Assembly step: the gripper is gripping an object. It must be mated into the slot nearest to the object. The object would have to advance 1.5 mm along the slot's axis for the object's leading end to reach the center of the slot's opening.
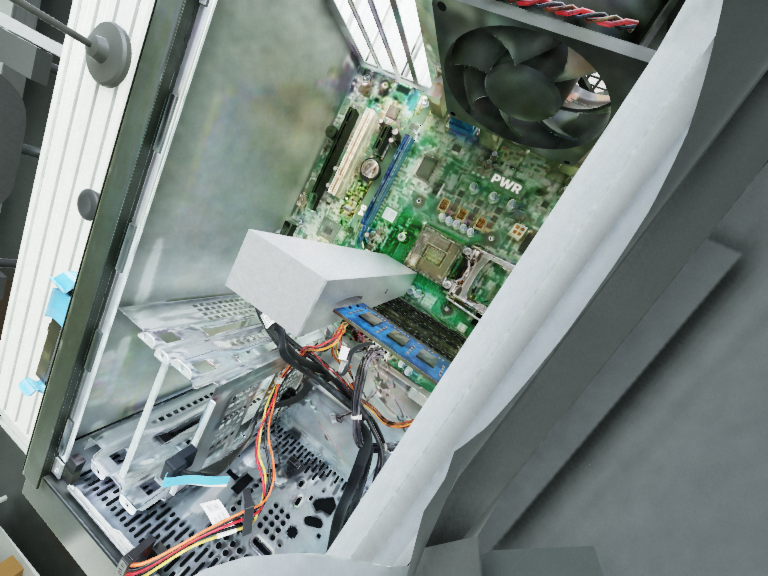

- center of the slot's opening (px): [349, 301]
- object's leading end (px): [349, 306]
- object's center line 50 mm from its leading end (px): [442, 370]
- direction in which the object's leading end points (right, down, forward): [-0.81, -0.52, 0.27]
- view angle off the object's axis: 70°
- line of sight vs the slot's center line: 73°
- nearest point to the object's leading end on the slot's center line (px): [352, 303]
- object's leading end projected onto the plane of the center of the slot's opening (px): [347, 305]
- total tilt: 3°
